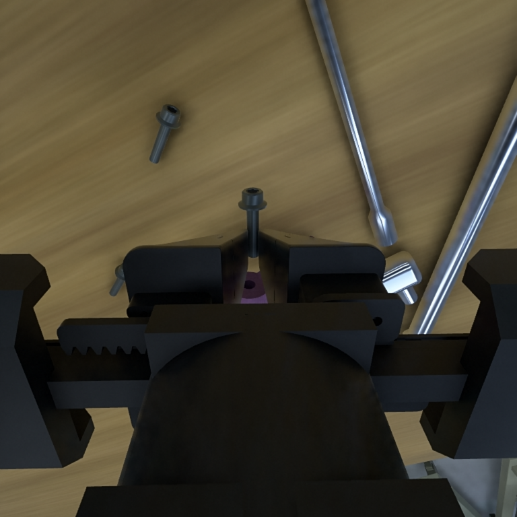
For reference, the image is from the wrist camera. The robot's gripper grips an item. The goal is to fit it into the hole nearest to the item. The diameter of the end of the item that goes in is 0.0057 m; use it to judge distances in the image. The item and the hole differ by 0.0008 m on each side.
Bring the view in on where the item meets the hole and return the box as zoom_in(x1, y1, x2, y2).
zoom_in(180, 170, 330, 320)
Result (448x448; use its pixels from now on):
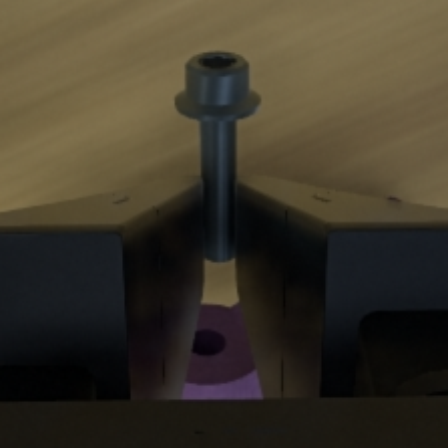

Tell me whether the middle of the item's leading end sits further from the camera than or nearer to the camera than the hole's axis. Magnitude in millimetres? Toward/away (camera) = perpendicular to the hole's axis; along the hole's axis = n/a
nearer, 6.9 mm

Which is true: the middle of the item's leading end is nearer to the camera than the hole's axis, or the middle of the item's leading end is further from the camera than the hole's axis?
nearer

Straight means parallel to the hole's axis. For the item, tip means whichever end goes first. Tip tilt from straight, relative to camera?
6.4° toward the camera.

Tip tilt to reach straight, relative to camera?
6.4° away from the camera.
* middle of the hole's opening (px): (206,342)
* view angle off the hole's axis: 49.0°
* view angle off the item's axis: 60.0°
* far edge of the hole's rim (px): (206,329)
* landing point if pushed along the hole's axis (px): (216,368)

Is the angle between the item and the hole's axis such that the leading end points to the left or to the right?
right
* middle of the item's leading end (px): (219,254)
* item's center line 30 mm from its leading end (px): (217,80)

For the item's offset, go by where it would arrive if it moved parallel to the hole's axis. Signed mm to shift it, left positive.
1.9 mm

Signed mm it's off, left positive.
-1.9 mm
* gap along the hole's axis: 25.1 mm
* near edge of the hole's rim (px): (205,356)
